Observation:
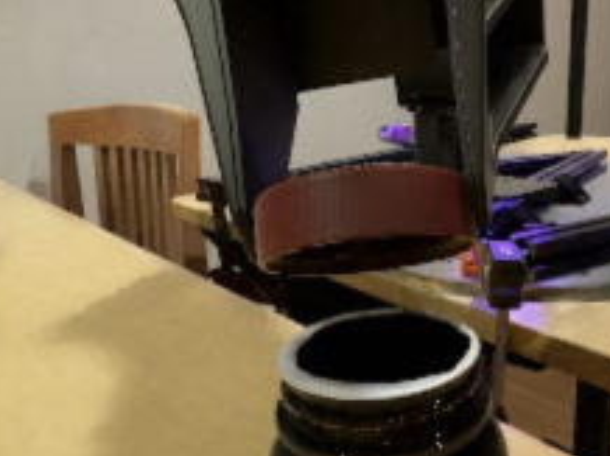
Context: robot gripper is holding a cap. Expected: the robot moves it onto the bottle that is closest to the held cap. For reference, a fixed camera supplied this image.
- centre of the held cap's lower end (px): [370, 257]
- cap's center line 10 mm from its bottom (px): [364, 205]
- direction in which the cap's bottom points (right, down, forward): [0.12, 0.99, -0.06]
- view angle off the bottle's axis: 65.1°
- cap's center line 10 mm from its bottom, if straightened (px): [366, 204]
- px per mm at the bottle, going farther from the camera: 2.3
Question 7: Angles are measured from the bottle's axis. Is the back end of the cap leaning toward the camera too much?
No
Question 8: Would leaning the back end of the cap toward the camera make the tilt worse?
No
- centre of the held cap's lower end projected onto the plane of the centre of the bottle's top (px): [376, 324]
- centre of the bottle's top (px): [379, 345]
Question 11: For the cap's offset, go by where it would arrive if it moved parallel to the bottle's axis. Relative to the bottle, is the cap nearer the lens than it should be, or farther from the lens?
Farther
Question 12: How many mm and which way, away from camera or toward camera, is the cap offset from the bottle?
9.5 mm away from the camera.
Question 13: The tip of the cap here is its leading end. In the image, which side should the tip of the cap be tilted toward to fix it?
Left
